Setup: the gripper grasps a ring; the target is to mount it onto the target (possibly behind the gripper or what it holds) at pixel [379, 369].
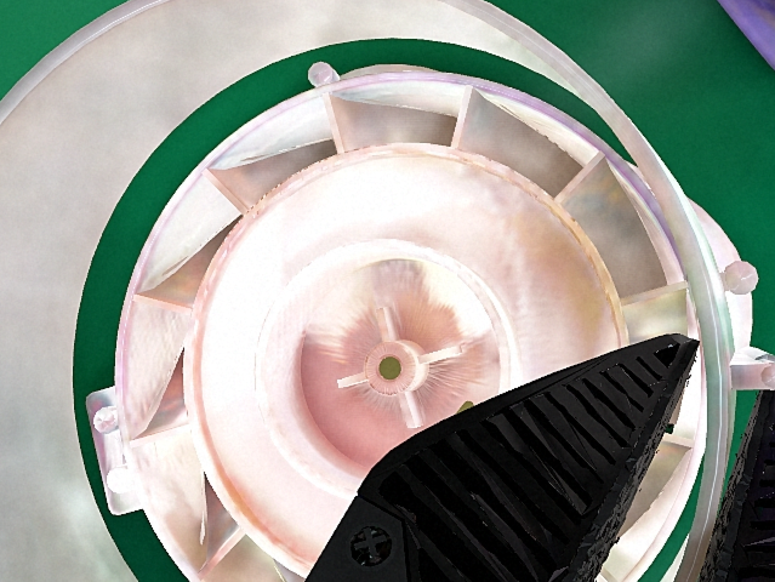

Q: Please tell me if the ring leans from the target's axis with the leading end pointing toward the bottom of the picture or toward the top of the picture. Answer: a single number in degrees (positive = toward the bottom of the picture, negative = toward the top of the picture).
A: -1

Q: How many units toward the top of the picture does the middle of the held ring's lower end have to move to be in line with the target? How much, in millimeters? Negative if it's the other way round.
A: -0.4

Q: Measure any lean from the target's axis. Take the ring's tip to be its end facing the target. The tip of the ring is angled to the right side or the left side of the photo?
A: It is angled to the right side.

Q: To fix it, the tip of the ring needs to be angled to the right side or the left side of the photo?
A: It needs to be angled to the left side.

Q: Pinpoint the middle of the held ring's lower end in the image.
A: (374, 368)

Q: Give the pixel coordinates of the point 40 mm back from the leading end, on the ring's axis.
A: (291, 384)

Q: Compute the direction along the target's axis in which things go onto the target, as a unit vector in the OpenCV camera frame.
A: [0.15, 0.11, 0.98]

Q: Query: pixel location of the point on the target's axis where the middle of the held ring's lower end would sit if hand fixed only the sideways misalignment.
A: (370, 370)

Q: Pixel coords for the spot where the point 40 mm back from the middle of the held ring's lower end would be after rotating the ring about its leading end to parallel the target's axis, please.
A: (310, 377)

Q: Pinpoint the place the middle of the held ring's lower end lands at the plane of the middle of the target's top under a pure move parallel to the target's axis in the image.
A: (382, 367)

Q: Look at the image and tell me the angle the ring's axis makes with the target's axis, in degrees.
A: 4°
